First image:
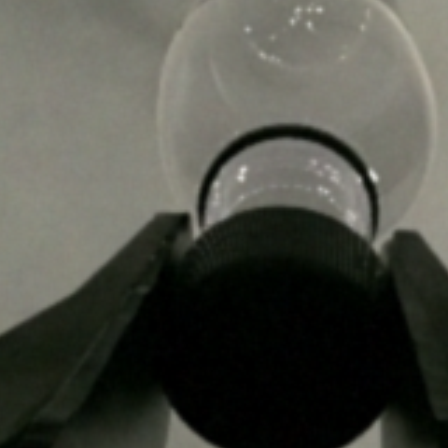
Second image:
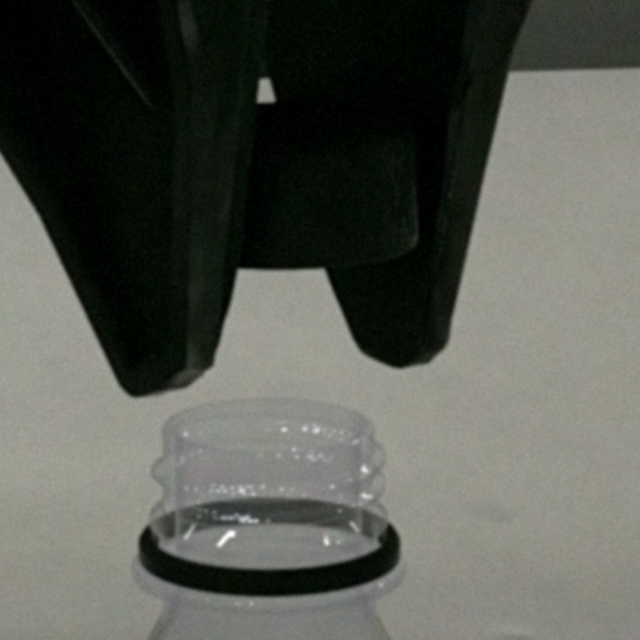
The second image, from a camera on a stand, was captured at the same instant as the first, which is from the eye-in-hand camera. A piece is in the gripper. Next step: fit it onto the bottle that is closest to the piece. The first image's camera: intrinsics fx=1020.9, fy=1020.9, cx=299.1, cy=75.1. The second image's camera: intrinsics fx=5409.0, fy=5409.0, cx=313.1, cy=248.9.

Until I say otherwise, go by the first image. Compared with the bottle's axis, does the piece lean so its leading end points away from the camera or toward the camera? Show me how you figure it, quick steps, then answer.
Leading end at (282, 305)
10 mm back along its center line: (278, 349)
If it were straight, that would be at (279, 347)
The difference has a component of 2.4 px away from the camera
At about 7.01 px/mm, that's 2.4 / 7.01 = 0.3 mm
Its rear end leans asin(0.3 / 10) = 2° that way, so its leading end points toward the camera
Answer: toward
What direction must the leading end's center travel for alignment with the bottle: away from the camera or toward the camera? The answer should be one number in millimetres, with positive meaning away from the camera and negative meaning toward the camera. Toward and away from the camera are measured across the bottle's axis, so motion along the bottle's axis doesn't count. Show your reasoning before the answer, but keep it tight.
The first image: leading end at (282, 305), bottle at (285, 252)
The second image: leading end at (287, 243), bottle at (268, 425)
Let g be the gap along the axis, d the offset away from the first image's camera, and s the offset to the right in the first image
s ≈ 0.0 mm
In the first image it looks 7.0 mm out along the axis: 0.46 g + 0.89 d = 7.0
In the second image it looks 20.9 mm out along the axis: 0.96 g + 0.22 d - 0.16 s = 20.9
Solving: g = 22.7 mm, d = -3.8 mm
Answer: 3.8
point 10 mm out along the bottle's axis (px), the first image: (283, 284)
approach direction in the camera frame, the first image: [0.02, -0.30, 0.95]
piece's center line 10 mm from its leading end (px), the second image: (285, 157)
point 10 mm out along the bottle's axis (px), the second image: (267, 342)
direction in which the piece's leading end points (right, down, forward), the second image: [0.01, 0.98, 0.21]
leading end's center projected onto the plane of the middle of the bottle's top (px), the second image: (287, 433)
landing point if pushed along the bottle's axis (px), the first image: (287, 229)
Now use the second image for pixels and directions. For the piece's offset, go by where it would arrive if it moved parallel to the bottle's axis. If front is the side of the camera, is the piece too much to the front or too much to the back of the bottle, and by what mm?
Too much to the front, 3.2 mm.
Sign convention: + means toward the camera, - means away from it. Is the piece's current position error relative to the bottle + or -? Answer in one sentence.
The error is +.
